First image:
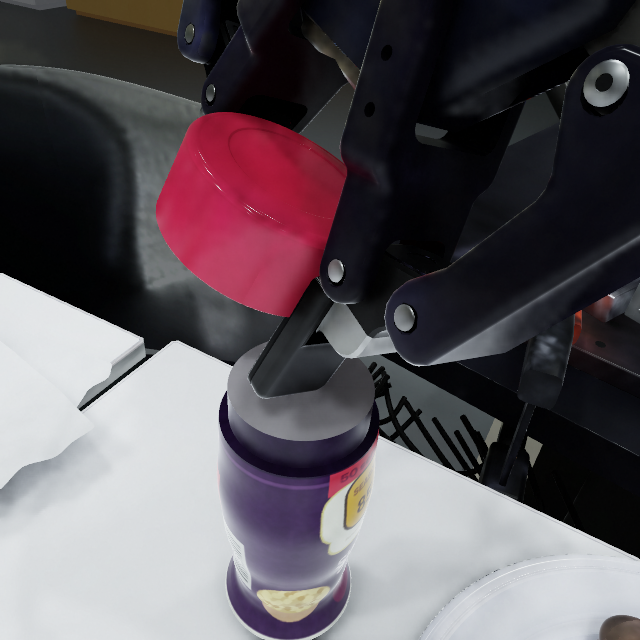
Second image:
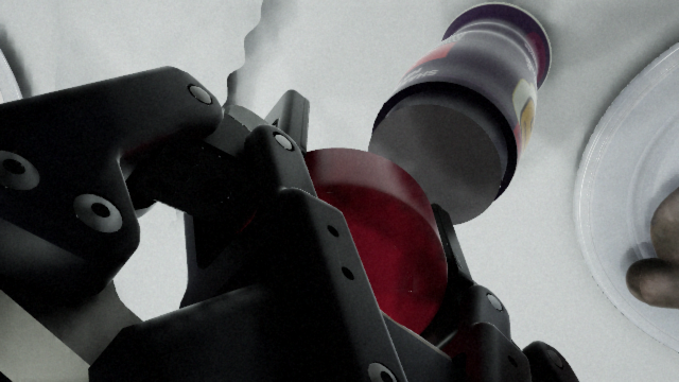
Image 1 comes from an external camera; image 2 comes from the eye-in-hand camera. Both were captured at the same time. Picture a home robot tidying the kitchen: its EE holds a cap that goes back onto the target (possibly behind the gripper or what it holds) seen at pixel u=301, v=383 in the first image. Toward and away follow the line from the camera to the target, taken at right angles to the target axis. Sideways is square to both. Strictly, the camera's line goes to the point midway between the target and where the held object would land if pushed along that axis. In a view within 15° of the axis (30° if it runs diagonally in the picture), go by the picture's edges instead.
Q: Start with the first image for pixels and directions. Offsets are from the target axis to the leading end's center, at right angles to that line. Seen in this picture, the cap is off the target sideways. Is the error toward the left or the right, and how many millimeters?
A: Toward the left, 12.8 mm

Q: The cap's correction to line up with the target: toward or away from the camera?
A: Toward

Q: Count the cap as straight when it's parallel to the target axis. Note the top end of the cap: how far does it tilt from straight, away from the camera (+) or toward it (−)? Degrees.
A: -2.6°

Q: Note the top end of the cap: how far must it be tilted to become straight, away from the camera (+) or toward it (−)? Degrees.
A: 2.6°

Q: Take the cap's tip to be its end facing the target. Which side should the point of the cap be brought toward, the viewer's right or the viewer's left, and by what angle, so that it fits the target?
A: The viewer's right, 24.1°

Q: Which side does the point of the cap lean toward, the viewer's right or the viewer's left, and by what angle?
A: The viewer's left, 24.1°

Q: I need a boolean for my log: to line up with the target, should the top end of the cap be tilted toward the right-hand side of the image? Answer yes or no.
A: no
